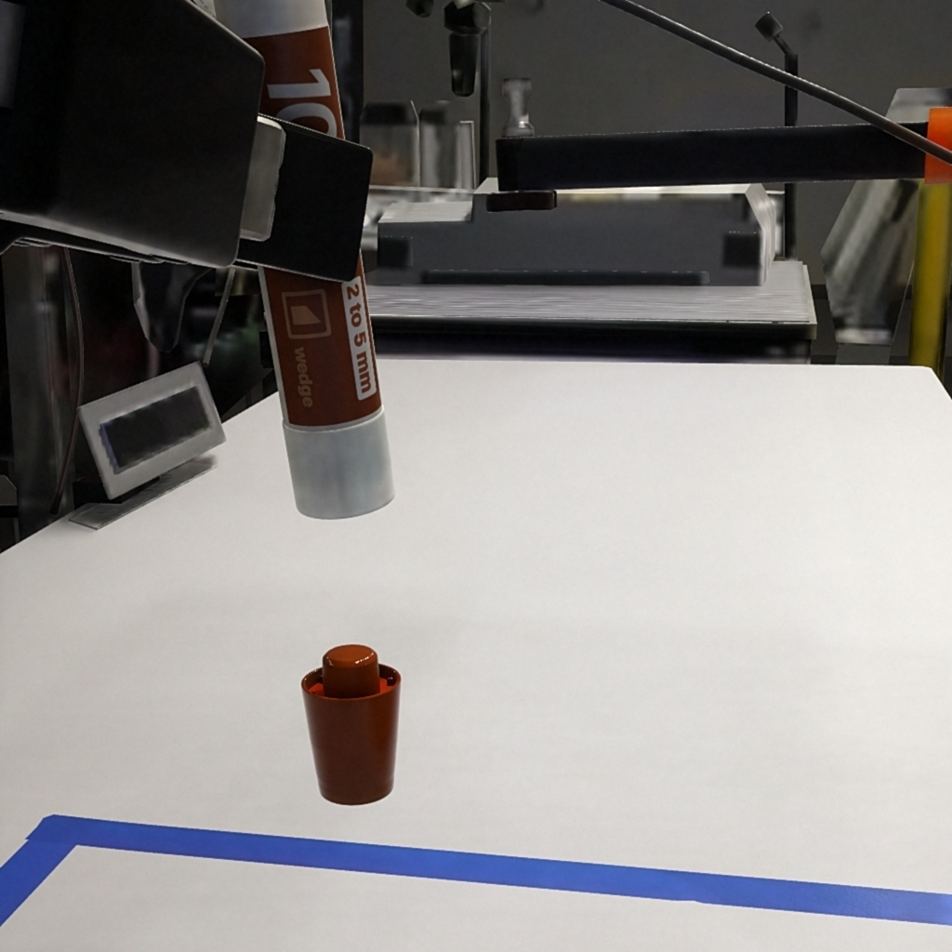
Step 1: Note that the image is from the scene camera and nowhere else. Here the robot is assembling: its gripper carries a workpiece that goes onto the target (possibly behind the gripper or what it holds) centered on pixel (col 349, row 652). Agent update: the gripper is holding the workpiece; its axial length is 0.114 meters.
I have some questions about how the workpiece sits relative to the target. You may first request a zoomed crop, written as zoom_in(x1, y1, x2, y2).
zoom_in(40, 300, 560, 820)
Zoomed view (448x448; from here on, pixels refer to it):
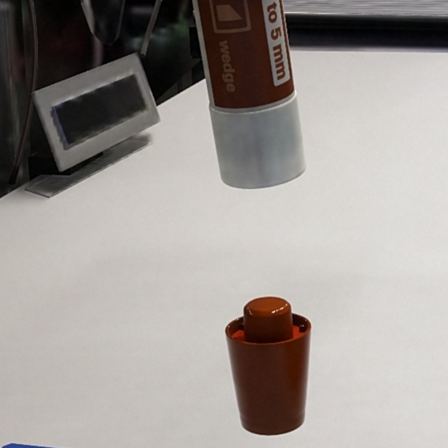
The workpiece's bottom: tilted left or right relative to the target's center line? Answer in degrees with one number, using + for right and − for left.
+6
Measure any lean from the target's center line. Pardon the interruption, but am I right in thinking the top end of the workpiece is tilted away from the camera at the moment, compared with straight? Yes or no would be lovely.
No
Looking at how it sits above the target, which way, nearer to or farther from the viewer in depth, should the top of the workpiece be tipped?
Away from the viewer
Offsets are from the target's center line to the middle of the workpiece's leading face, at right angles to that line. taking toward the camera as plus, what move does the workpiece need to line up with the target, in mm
-3.7 mm
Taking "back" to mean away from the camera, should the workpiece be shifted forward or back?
back
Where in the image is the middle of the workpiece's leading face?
[264, 172]
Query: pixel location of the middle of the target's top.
[267, 303]
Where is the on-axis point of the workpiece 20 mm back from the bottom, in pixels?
[250, 81]
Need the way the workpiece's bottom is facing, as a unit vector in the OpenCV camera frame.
[0.11, 0.93, 0.36]
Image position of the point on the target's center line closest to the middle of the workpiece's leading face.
[260, 167]
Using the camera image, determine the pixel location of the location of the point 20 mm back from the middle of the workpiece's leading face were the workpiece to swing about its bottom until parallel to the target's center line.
[259, 78]
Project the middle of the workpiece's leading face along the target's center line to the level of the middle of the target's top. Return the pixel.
[270, 309]
